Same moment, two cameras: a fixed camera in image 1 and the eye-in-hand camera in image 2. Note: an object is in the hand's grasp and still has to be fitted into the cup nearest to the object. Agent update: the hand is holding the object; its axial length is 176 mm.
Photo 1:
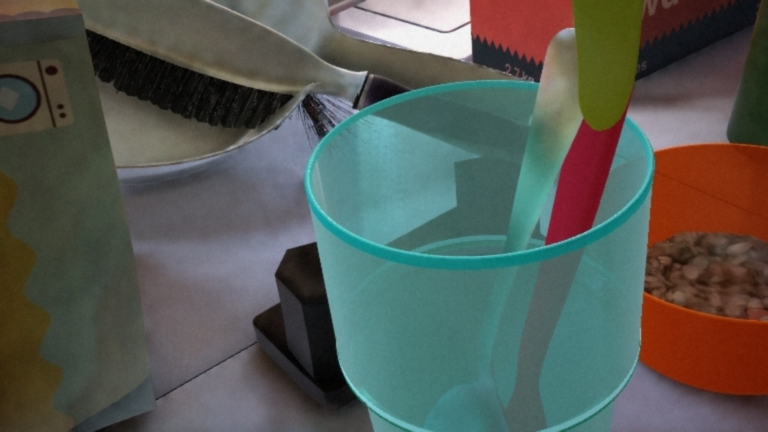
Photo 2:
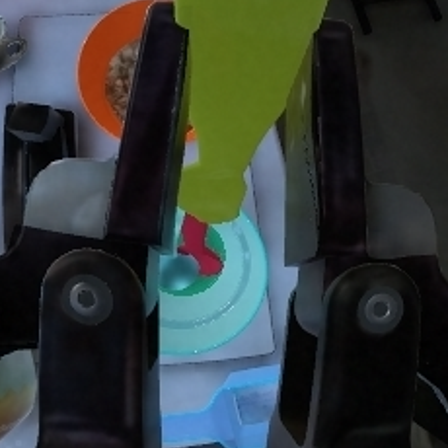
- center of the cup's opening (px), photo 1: [475, 156]
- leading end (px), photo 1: [594, 129]
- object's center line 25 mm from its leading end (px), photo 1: [612, 27]
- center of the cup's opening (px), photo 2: [174, 269]
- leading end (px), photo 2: [213, 223]
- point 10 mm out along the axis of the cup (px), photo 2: [174, 271]
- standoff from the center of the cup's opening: 6.0 mm
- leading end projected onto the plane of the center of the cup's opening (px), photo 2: [212, 223]
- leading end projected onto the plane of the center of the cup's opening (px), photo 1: [593, 151]
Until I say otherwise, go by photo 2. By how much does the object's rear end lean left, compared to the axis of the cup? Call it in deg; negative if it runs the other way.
-0.2
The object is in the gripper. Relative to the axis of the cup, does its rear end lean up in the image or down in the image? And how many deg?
up, 10.3°
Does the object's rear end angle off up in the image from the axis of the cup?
yes
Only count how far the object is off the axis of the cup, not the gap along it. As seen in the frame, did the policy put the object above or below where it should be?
Above
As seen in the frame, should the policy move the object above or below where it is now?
Below
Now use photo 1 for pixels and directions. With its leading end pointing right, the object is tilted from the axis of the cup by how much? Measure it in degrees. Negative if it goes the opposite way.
-8.2
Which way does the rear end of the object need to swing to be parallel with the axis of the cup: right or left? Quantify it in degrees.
left, 8.2°
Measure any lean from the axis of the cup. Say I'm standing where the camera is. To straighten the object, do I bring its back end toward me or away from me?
Toward
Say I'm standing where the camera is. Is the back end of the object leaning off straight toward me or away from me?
Away
